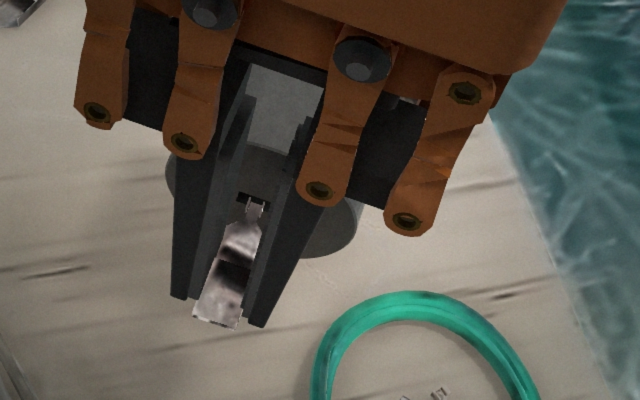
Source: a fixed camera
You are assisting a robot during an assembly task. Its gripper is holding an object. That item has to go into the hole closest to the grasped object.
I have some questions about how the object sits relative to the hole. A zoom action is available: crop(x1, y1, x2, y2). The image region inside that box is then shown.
crop(150, 120, 390, 360)
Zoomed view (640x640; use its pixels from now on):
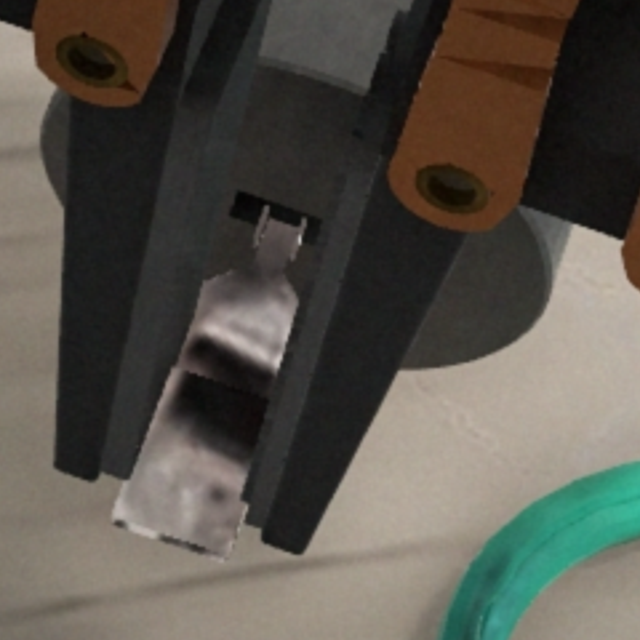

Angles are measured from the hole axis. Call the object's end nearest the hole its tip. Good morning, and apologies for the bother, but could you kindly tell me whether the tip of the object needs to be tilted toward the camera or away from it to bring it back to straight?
Away

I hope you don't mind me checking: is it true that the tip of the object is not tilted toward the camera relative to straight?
No

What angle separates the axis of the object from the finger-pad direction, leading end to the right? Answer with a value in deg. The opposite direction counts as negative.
-1

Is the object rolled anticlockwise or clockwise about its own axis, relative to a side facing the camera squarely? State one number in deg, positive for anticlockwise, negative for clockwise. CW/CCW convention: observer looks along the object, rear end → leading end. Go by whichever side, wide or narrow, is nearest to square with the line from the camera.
3

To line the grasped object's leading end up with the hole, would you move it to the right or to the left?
right

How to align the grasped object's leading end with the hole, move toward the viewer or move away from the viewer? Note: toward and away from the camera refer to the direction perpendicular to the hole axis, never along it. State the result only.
away

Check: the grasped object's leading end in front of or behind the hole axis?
in front
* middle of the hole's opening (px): [291, 223]
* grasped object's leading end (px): [285, 217]
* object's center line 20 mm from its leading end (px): [220, 398]
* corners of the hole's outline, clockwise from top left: [234, 188], [356, 231], [348, 257], [227, 216]
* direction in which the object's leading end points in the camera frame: [0.30, -0.90, 0.31]
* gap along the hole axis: 1.9 mm
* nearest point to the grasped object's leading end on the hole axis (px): [286, 238]
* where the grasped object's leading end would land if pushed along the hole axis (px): [290, 202]
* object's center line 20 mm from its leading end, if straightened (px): [223, 381]
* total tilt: 14 deg
